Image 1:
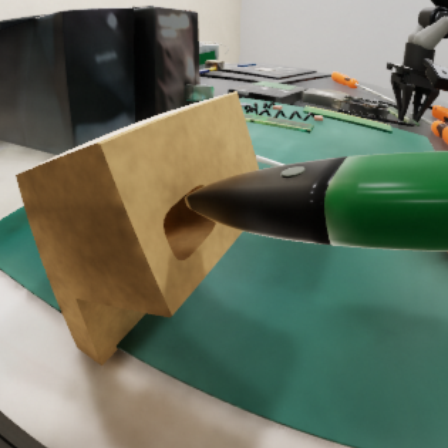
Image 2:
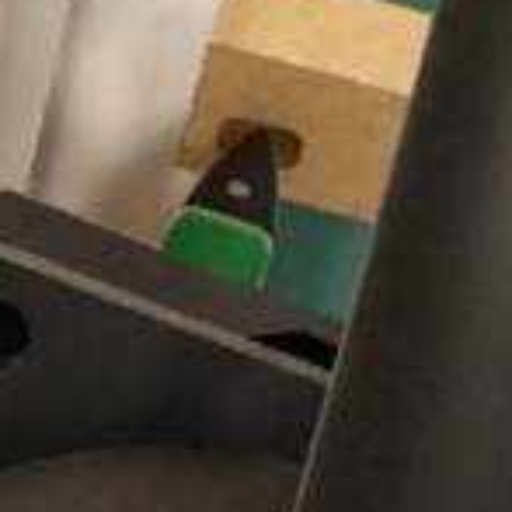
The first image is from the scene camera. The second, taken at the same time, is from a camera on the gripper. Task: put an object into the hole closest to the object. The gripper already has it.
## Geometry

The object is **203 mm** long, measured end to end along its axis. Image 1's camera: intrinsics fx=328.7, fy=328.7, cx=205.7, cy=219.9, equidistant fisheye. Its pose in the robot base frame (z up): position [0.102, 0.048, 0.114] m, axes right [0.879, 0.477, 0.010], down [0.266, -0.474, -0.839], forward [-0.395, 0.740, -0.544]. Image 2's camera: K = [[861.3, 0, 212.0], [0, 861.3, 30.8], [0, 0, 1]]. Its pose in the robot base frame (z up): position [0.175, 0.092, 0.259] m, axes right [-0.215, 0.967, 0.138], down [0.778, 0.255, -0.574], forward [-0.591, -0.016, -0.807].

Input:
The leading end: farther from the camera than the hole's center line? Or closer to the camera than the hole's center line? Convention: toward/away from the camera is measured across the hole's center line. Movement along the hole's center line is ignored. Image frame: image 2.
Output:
closer

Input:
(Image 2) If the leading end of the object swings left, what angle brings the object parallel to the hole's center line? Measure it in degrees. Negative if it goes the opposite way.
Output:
7

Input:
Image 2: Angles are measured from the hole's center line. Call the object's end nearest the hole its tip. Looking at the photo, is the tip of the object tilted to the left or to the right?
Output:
To the right.

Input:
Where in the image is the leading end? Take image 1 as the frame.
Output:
(188, 200)

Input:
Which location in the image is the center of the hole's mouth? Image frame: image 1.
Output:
(192, 220)

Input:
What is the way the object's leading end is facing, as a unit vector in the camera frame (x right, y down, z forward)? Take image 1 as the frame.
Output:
[-0.76, -0.02, 0.65]

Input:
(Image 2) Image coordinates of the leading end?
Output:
(263, 130)

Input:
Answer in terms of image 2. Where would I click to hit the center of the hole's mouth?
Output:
(259, 144)

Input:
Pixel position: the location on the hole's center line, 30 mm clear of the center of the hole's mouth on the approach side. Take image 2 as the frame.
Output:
(245, 229)

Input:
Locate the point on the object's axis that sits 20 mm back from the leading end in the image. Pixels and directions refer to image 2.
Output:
(243, 181)

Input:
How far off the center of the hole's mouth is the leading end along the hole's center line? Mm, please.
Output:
1.1 mm

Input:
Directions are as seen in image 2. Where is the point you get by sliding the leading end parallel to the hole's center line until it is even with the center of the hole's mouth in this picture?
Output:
(264, 127)

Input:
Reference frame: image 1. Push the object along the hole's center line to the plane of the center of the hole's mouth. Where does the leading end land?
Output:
(185, 201)
